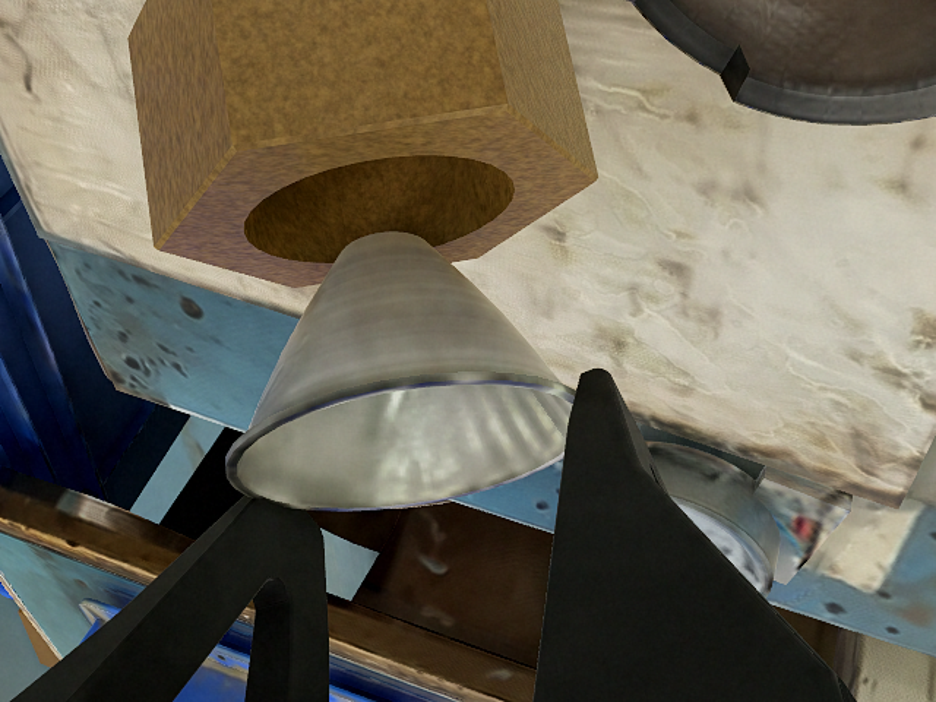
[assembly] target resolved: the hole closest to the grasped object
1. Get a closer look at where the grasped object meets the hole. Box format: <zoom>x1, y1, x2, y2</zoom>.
<zoom>90, 150, 620, 680</zoom>
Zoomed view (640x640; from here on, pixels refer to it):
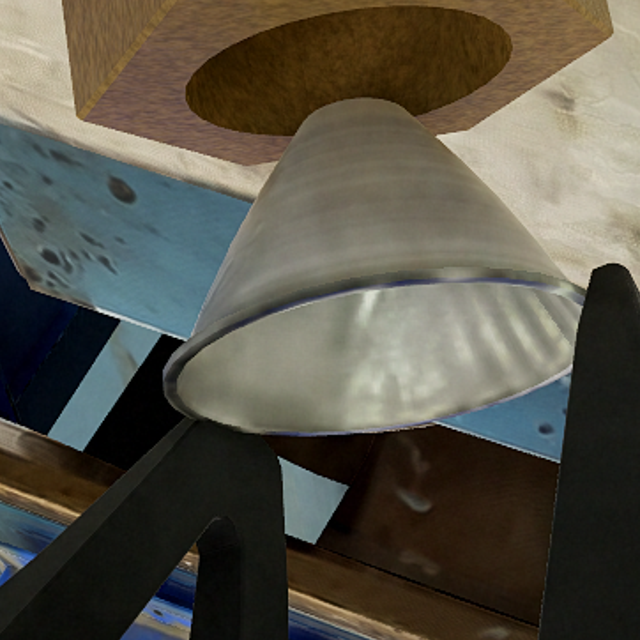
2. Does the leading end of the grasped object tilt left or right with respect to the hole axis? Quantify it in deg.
1 deg right
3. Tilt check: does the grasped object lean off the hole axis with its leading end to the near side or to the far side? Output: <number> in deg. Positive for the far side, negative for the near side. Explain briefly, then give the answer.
If it were straight, the grasped object would be seen about 71° from end-on
It's seen about 60° from end-on
Its tail end leans 71 - 60 = 11° to the near side, so its leading end points to the far side
So: 11
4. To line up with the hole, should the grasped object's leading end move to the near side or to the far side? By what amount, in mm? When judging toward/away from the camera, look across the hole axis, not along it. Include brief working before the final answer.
Leading end at [355, 128], hole at [351, 78]
Gap along the axis ≈ 2.3 mm
Pushed straight in, it lands at [352, 110]
Its miss has a component of 31.8 px to the far side
Scale that way ≈ 2.94 px/mm
Offset = 31.8 / 2.94 = 10.8 mm
So: 10.8 mm to the near side
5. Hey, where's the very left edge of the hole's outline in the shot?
[187, 105]
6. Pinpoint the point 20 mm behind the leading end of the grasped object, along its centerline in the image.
[377, 277]
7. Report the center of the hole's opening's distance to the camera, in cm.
13.7 cm
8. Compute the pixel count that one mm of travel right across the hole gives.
8.8
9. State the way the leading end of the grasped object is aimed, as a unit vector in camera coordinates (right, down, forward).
[-0.16, -0.90, 0.41]
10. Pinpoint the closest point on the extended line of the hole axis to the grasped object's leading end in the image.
[354, 97]
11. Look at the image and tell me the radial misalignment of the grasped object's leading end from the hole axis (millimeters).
10.8
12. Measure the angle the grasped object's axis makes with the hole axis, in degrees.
12
